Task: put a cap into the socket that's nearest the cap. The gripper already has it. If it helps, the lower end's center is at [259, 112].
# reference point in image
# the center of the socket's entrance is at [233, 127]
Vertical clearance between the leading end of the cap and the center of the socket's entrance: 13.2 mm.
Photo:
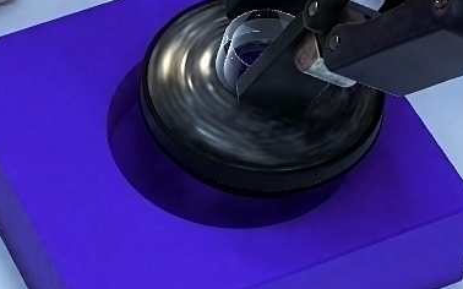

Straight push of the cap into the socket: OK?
No. Shift the cap 7.9 mm to the left and 3.8 mm away from the viewer. Then slide it straight in.
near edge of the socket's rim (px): [223, 228]
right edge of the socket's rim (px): [359, 139]
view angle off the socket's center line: 40°
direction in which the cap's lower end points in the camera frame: [-0.07, 0.60, 0.80]
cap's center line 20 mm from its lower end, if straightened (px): [263, 71]
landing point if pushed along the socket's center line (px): [256, 138]
